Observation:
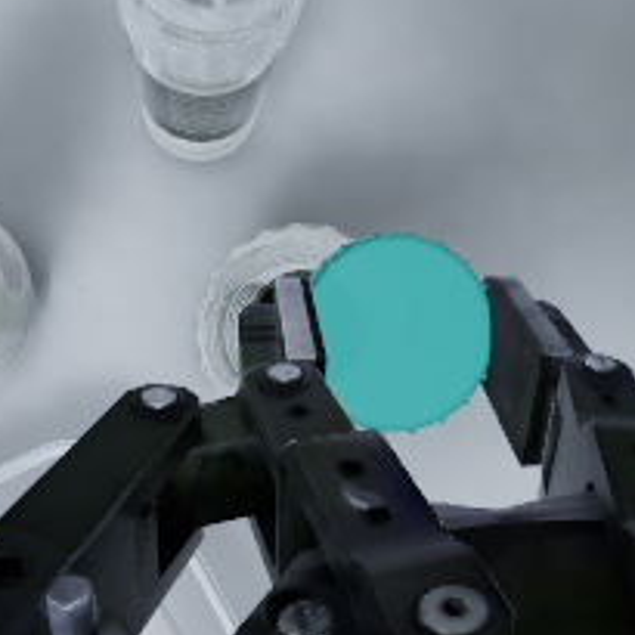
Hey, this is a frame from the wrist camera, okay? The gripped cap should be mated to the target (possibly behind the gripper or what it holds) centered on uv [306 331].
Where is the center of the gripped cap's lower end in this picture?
x=390, y=332
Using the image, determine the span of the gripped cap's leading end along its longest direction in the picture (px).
197
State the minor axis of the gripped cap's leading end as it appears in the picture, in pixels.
190
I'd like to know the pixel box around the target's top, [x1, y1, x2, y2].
[196, 223, 411, 440]
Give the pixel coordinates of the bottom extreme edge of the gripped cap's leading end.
x=389, y=431
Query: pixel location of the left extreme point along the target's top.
x=195, y=331
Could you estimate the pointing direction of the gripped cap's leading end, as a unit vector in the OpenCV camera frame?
[0.02, 0.09, 1.00]
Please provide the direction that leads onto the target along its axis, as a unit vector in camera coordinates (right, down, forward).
[-0.05, 0.11, 0.99]
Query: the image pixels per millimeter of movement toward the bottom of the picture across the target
4.7
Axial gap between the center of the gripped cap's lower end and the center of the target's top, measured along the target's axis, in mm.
Hard to tell from nearly end-on: about 3 to 22 mm. A side view would help.
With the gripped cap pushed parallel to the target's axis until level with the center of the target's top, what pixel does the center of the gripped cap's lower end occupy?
x=379, y=333
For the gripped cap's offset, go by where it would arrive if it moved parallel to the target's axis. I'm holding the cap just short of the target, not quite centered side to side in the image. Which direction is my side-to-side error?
Rightward.
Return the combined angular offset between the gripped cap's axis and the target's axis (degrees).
4
